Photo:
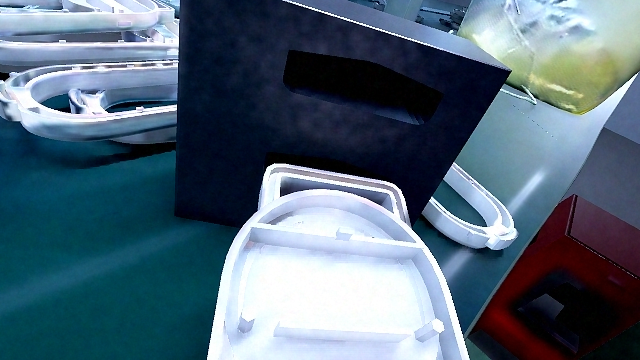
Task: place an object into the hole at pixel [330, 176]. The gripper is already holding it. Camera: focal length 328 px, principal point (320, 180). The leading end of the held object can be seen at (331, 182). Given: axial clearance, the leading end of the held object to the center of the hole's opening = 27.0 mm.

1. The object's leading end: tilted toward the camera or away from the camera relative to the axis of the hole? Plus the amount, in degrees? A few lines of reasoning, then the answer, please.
If it were straight, the object would be seen about 38° from end-on
It's seen about 50° from end-on
Its rear end leans 50 - 38 = 12° away from the camera, so its leading end points toward the camera
So: Toward, 12°
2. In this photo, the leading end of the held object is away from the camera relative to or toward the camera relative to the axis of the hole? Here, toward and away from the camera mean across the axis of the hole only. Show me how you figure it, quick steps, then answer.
Leading end at (331, 182), hole at (330, 176)
Gap along the axis ≈ 27.0 mm
Pushed straight in, it lands at (328, 142)
Its miss has a component of 34.2 px toward the camera
Scale that way ≈ 1.92 px/mm
Offset = 34.2 / 1.92 = 17.8 mm
So: Toward
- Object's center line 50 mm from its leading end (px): (342, 334)
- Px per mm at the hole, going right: 2.2
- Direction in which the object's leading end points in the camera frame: [-0.03, -0.76, 0.65]
